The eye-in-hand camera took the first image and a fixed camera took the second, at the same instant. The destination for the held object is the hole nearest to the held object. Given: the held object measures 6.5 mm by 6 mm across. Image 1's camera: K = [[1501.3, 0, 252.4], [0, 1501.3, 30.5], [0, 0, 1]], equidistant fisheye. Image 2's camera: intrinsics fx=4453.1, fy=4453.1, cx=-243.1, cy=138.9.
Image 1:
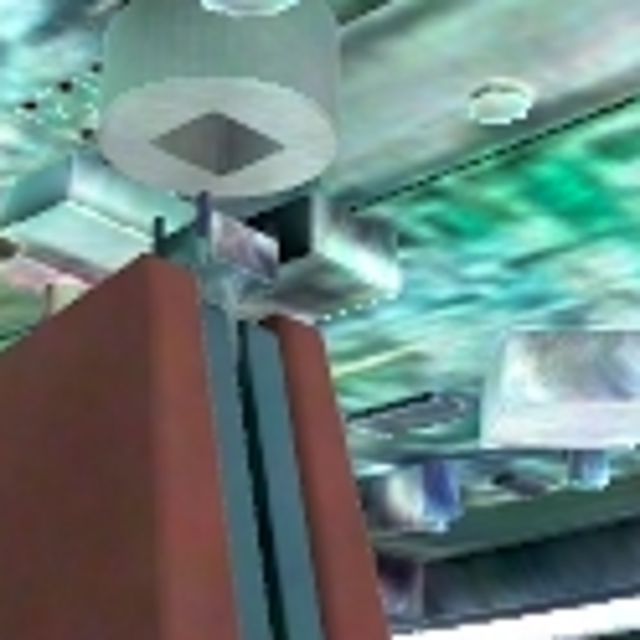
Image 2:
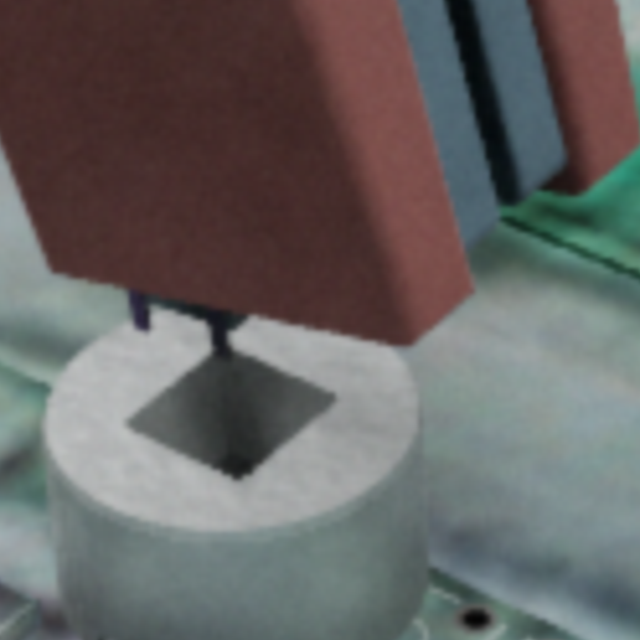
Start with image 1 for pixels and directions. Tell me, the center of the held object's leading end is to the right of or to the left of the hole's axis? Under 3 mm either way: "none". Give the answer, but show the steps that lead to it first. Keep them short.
Leading end at [214, 222], hole at [217, 145]
Gap along the axis ≈ 5.9 mm
Pushed straight in, it lands at [216, 146]
Its miss has a component of 0.5 px to the left
Scale that way ≈ 14.23 px/mm
Offset = 0.5 / 14.23 = 0.0 mm
Final answer: none
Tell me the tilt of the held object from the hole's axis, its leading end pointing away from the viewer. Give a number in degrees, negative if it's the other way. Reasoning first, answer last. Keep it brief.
Leading end at [214, 222]
10 mm back along its center line: [214, 354]
If it were straight, that would be at [209, 359]
The difference has a component of 4.4 px toward the viewer
At about 5.21 px/mm, that's 4.4 / 5.21 = 0.8 mm
Its tail end leans asin(0.8 / 10) = 5° that way, so its leading end points away from the viewer
Final answer: 5
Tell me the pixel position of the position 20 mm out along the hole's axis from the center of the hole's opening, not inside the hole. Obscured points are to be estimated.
[208, 417]
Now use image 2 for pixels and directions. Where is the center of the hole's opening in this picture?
[231, 411]
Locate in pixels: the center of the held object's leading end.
[226, 306]
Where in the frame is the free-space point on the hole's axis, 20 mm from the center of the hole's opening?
[204, 41]
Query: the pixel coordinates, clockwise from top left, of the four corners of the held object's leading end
[134, 328], [224, 252], [318, 283], [228, 361]
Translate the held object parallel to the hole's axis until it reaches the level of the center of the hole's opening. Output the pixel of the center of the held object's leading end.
[233, 411]
